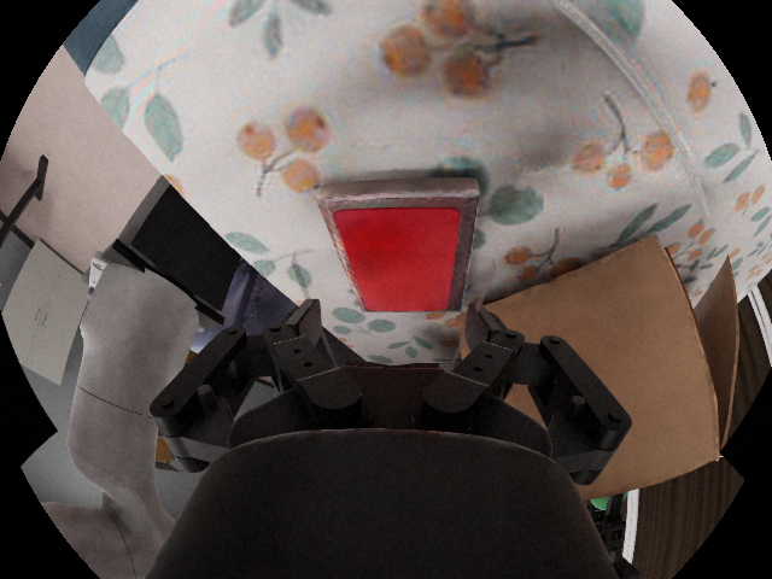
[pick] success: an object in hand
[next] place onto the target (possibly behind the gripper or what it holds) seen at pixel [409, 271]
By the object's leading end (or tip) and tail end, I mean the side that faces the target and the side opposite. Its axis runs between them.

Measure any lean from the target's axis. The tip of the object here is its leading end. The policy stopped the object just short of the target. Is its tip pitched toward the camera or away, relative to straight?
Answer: Its tip is pitched away from the camera.
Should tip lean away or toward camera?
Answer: toward
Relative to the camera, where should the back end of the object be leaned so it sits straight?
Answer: Away from the camera
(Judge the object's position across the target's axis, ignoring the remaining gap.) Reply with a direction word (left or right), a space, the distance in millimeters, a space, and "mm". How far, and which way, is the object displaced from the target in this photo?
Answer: left 8 mm
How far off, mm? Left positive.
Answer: 8 mm
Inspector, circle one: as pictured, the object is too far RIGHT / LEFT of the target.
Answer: Left
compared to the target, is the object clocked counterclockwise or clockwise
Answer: clockwise
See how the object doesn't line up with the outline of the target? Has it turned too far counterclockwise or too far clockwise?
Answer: clockwise
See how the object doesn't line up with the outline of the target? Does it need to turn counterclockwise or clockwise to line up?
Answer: counterclockwise
